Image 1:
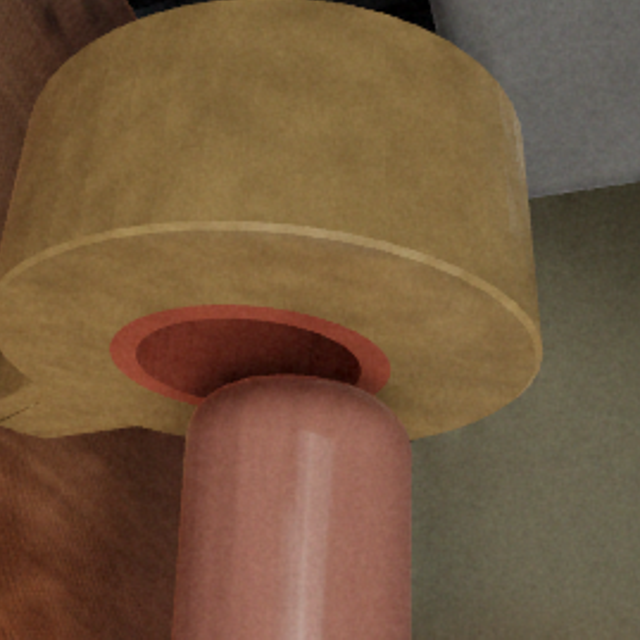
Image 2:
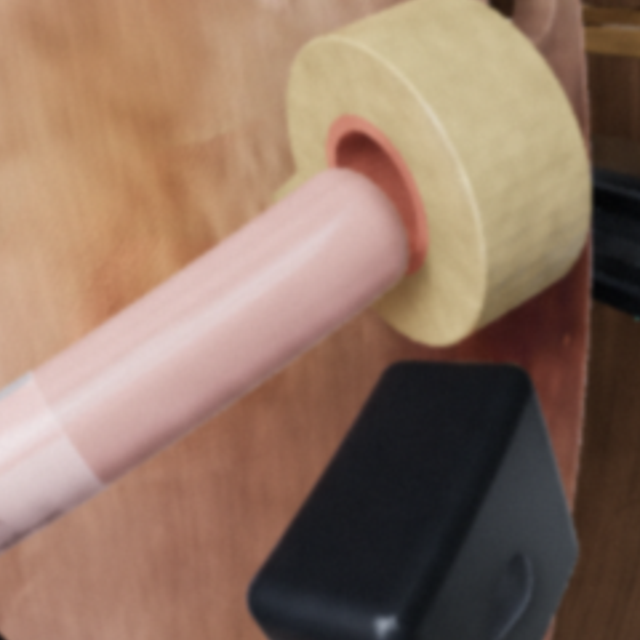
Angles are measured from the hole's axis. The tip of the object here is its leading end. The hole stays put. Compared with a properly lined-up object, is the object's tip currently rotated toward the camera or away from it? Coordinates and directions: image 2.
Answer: The tip is rotated 8.9° toward the camera.
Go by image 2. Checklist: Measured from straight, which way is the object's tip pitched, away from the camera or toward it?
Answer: The tip is pitched 8.9° toward the camera.
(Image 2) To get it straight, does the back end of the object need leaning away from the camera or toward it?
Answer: Toward the camera
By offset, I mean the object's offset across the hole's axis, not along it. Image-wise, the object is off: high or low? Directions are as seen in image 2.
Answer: Low
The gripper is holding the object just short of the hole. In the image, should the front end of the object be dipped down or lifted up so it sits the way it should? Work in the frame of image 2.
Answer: down
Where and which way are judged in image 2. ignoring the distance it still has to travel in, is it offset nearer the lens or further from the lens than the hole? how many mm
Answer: nearer the lens, 7 mm
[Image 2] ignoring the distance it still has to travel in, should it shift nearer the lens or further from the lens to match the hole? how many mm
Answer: further from the lens, 7 mm
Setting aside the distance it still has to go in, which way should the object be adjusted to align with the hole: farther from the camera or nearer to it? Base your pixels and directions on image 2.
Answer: Farther
